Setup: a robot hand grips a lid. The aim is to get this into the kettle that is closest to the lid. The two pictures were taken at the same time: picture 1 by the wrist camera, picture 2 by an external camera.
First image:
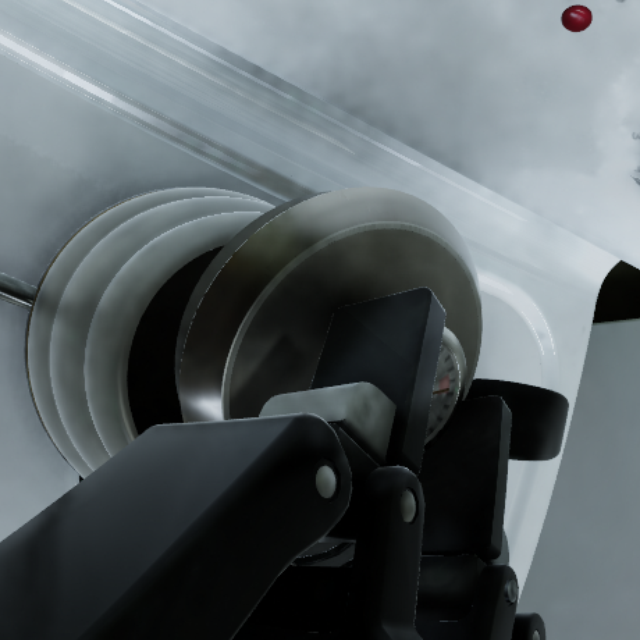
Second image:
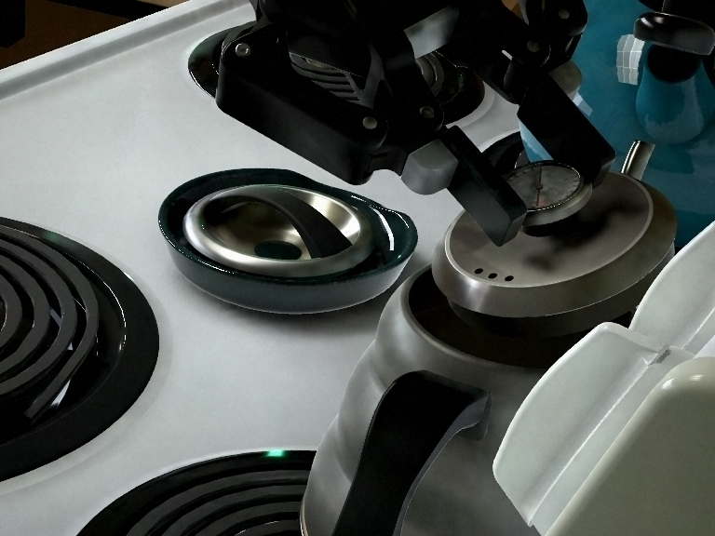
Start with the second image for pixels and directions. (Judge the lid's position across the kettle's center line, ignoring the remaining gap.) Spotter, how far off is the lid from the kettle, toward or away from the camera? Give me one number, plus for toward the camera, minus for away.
+6.7 mm

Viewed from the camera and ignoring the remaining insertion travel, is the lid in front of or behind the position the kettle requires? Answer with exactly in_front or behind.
in_front

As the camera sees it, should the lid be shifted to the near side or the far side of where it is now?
the far side

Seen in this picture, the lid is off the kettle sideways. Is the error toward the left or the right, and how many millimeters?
Toward the right, 10.0 mm

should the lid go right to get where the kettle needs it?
no

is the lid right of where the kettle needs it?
yes

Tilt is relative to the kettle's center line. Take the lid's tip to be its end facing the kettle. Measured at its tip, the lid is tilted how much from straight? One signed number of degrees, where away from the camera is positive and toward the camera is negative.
+9°

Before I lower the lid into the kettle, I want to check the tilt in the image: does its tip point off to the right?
Yes

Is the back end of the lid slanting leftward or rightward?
It slants leftward.

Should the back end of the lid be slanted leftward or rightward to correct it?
It should be slanted rightward.
